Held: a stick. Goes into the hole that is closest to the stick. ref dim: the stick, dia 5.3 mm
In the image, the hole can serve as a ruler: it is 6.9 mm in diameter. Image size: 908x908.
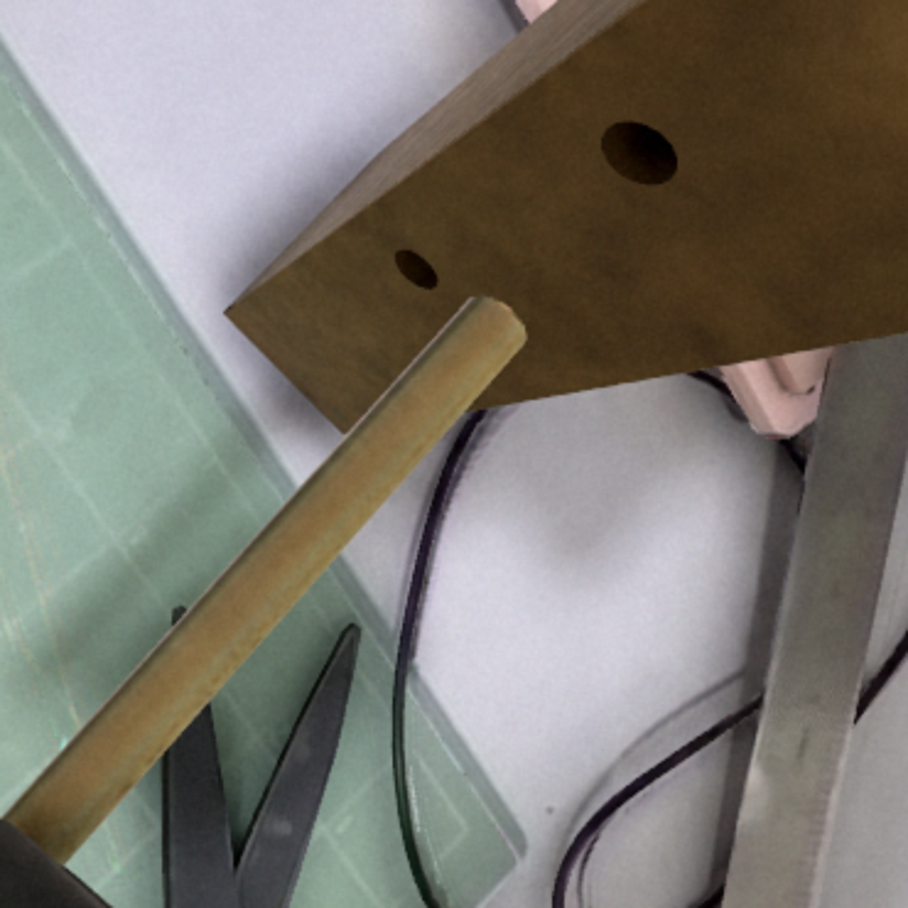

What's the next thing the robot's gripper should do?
Swing the stick's back end 4 degrees towards the camera, pivoting on its leading end. Move the stick 0.0037 m away from the camera. Then guide it straight in.
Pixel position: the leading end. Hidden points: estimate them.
(501, 316)
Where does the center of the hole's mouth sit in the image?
(638, 154)
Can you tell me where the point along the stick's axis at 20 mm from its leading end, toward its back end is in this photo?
(332, 505)
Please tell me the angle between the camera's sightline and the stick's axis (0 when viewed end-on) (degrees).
65 degrees
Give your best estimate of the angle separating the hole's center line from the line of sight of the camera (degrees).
50 degrees
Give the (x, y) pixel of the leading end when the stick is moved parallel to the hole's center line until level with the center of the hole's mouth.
(662, 131)
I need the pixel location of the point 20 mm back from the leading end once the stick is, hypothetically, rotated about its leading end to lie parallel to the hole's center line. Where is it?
(337, 503)
